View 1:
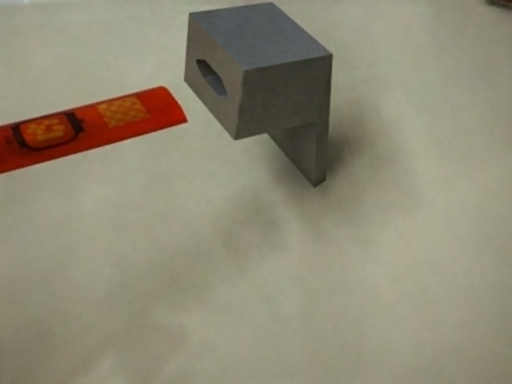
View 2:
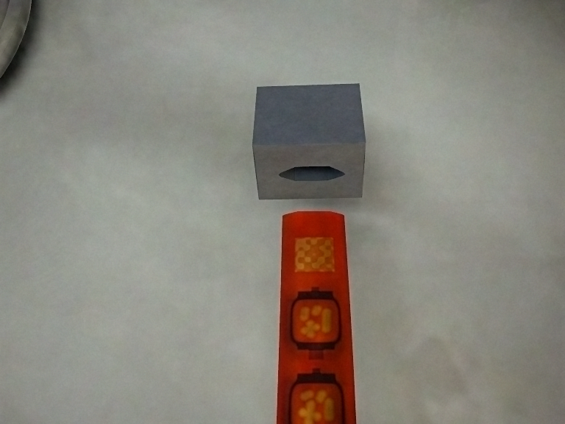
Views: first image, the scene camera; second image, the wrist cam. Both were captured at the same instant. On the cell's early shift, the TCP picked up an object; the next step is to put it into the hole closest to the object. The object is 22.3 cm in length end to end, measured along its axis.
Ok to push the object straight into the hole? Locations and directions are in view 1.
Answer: Not yet. Tilt the object's tail end 3° up in the image and 3° toward the camera, pivoting on its leading end. Shift the object 5.8 mm up in the image and 4.0 mm toward the camera. Then guide it straight in.
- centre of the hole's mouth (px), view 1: (211, 77)
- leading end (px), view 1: (174, 102)
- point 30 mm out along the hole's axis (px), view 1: (129, 93)
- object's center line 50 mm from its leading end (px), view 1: (26, 141)
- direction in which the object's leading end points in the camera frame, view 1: [0.87, -0.30, 0.41]
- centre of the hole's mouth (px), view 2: (311, 173)
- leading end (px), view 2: (313, 214)
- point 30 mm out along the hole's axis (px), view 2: (313, 237)
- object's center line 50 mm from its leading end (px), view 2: (315, 343)
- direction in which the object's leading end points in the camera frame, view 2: [0.02, -0.79, 0.61]
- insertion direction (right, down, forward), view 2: [0.02, -0.74, 0.67]
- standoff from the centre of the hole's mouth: 13.6 mm
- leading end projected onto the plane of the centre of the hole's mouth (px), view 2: (312, 187)
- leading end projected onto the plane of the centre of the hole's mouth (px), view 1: (210, 95)
